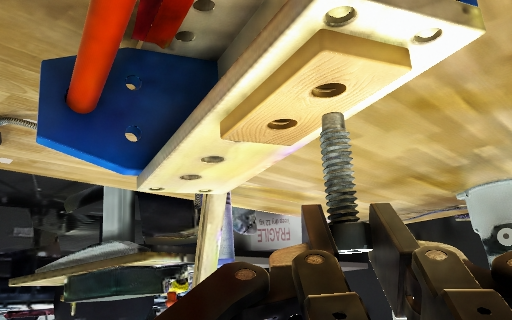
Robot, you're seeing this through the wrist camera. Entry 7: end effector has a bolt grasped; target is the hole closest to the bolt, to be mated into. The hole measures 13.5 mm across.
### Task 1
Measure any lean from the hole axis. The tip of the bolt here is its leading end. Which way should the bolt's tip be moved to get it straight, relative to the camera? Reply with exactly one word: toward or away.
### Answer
away

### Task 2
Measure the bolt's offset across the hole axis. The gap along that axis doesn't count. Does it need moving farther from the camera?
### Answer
Yes.

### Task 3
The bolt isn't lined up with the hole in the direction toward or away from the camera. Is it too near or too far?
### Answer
Too near
